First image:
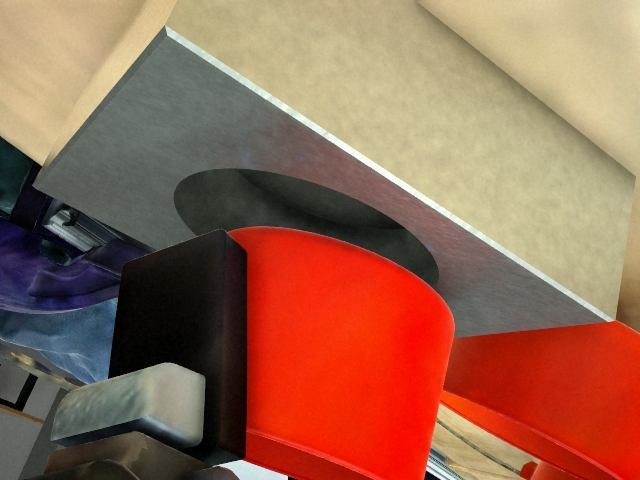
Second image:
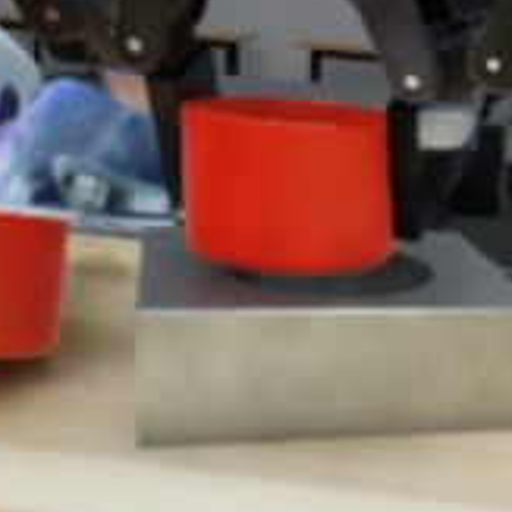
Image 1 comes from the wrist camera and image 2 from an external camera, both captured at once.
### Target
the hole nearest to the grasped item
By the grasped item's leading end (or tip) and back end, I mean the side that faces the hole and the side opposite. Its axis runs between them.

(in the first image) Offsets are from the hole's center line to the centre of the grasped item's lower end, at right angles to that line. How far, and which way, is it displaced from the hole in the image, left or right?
7.7 mm right
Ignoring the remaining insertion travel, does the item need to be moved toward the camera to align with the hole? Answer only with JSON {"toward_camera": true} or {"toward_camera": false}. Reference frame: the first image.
{"toward_camera": true}
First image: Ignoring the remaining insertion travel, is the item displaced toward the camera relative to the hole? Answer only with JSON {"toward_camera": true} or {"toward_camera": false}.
{"toward_camera": false}
